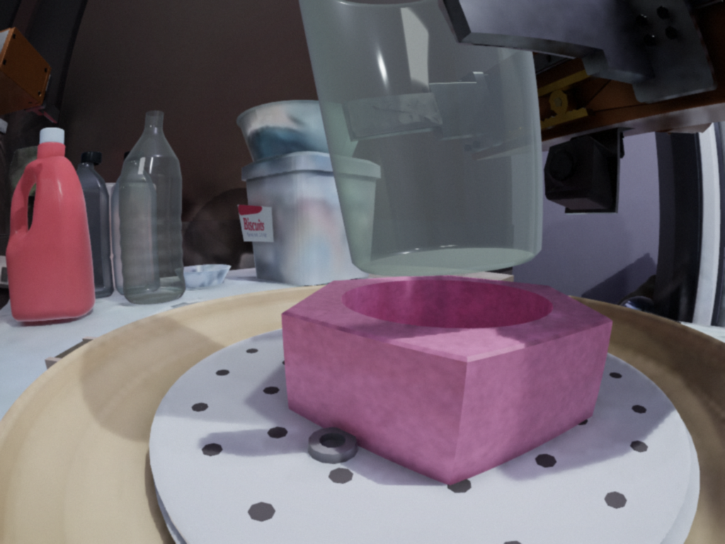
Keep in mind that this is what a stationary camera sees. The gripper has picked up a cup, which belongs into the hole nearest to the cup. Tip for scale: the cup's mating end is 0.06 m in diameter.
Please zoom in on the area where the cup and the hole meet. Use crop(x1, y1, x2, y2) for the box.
crop(210, 0, 660, 450)
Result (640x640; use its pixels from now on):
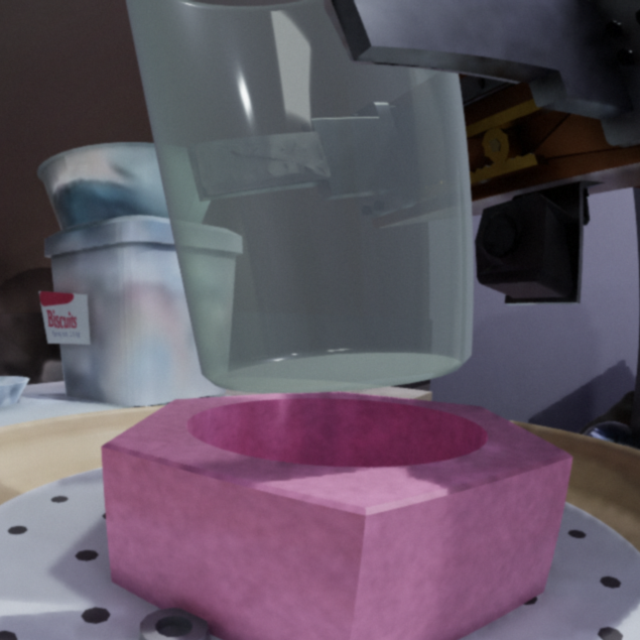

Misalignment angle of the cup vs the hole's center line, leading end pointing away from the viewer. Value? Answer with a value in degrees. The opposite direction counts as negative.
+2.7

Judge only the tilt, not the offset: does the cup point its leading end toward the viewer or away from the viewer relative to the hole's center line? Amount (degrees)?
Away, 2.7 degrees

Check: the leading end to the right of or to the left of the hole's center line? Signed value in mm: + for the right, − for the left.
-0.5

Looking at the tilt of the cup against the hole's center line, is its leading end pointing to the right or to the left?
Right

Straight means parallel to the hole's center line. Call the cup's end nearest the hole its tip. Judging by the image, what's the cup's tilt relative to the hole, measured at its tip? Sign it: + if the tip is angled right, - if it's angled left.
5.7°

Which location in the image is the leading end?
(337, 369)

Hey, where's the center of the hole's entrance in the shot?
(337, 422)

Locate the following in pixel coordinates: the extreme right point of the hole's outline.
(482, 427)

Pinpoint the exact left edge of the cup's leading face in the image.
(210, 378)

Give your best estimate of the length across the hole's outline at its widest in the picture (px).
302 px

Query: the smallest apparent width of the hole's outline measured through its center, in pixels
68 px

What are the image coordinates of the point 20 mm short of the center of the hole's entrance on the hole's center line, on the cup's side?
(340, 327)

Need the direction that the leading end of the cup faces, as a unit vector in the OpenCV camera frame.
[0.11, 0.98, 0.16]

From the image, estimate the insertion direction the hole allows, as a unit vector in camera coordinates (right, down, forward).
[0.00, 0.99, 0.14]

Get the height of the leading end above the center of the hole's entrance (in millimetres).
11.4 mm

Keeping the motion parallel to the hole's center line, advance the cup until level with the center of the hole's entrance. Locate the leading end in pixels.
(335, 422)

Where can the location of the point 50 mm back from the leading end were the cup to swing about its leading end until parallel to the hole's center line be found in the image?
(333, 136)
